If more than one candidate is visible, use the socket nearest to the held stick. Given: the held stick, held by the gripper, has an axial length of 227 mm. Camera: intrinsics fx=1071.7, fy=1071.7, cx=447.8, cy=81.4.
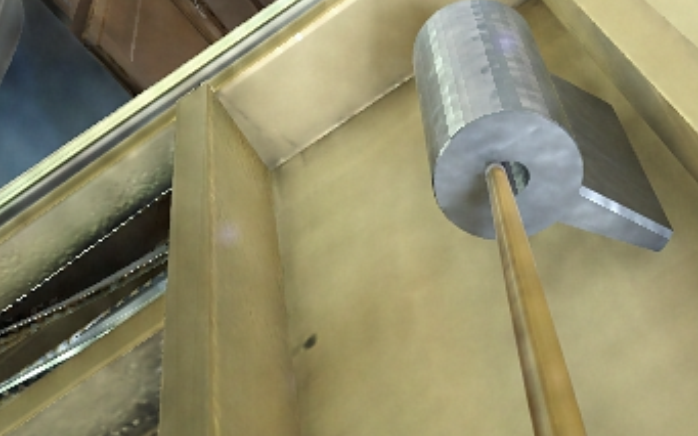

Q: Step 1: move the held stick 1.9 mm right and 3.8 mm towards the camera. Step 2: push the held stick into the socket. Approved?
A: Not yet. That move goes the wrong way. Move the held stick 1.9 mm right and 3.8 mm away from the camera. Then push it straight in.

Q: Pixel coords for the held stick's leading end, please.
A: (495, 171)

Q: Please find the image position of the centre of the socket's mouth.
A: (508, 178)

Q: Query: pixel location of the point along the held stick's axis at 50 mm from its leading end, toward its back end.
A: (546, 382)

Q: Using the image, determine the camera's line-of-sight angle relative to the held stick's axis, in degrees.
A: 32.2°

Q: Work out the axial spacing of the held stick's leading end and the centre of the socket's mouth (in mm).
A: 2.6 mm

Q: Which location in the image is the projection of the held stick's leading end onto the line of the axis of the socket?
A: (511, 187)

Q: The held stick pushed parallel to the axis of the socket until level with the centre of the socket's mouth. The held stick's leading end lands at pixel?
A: (493, 163)
